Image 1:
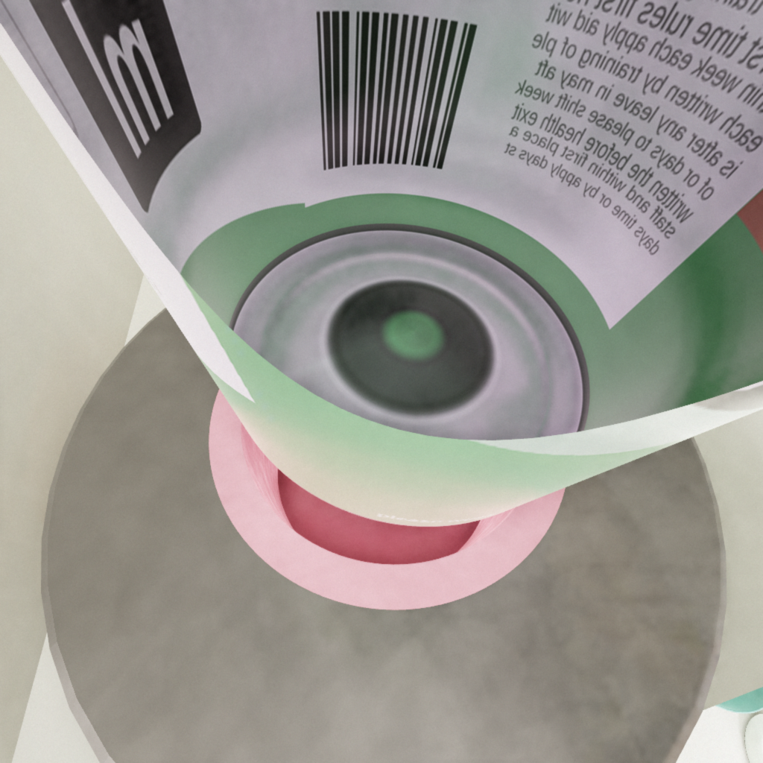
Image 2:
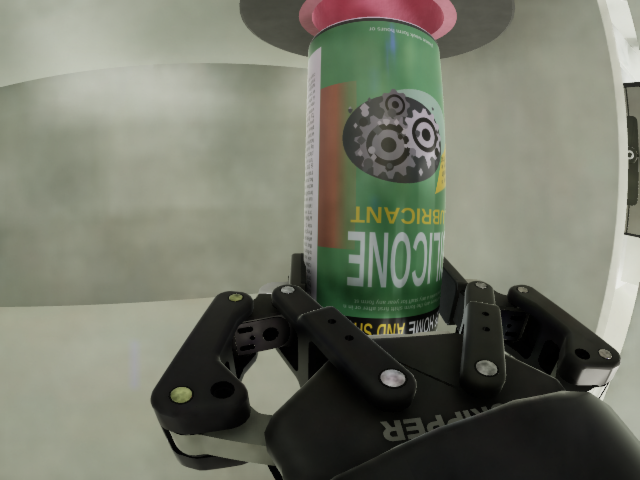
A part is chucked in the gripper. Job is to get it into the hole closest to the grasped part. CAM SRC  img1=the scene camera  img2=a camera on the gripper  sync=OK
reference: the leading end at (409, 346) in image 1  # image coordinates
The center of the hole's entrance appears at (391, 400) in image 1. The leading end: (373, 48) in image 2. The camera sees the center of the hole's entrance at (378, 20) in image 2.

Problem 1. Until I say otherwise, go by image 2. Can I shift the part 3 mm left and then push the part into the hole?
No. That move goes the wrong way. Tilt the part's tail end 6 degrees to the far side, pivoting on its leading end. Move the part 3 mm right. Then push it straight in.
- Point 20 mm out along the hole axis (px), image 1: (397, 344)
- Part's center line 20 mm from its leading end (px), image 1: (434, 264)
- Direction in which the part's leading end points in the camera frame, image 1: [-0.10, 0.51, 0.86]
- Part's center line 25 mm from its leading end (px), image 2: (375, 92)
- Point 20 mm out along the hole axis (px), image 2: (379, 53)
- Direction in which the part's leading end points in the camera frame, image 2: [0.02, -1.00, -0.08]
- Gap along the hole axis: 18 mm
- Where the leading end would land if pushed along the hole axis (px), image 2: (372, 19)
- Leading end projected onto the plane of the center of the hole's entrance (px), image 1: (402, 395)
